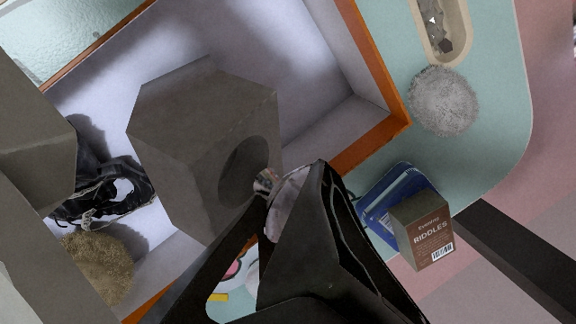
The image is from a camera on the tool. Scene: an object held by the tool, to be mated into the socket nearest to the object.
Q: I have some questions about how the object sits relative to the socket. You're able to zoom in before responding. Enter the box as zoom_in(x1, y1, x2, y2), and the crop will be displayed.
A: zoom_in(190, 110, 320, 240)
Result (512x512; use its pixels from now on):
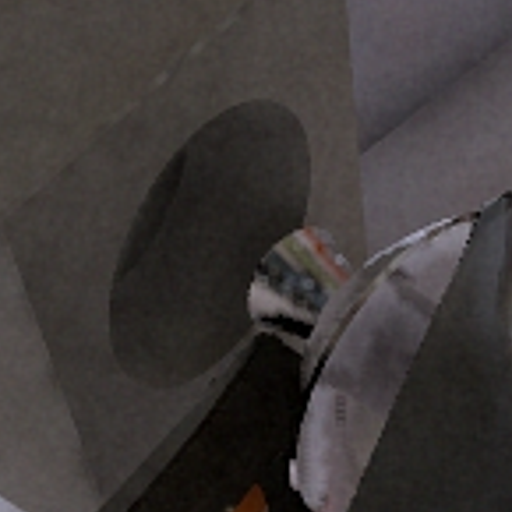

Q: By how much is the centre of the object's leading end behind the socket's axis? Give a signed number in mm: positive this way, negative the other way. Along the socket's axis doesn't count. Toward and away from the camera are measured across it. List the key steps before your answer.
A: Leading end at (287, 274), socket at (218, 246)
Gap along the axis ≈ 9.3 mm
Pushed straight in, it lands at (222, 242)
Its miss has a component of 2.3 px away from the viewer
Scale that way ≈ 4.38 px/mm
Offset = 2.3 / 4.38 = 0.5 mm
Final answer: 0.5

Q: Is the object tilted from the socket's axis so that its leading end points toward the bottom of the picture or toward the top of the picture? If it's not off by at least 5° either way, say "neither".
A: up

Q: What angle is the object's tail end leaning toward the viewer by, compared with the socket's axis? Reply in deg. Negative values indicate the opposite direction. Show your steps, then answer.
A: If it were straight, the object would be seen about 63° from end-on
It's seen about 55° from end-on
Its tail end leans 63 - 55 = 8° toward the viewer, so its leading end points away from the viewer
Final answer: 8
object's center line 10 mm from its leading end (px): (349, 318)
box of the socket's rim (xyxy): [108, 99, 310, 389]
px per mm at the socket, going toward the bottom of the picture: 8.7
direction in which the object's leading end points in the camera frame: [-0.71, -0.44, 0.55]
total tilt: 11°
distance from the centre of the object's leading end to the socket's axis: 0.8 mm
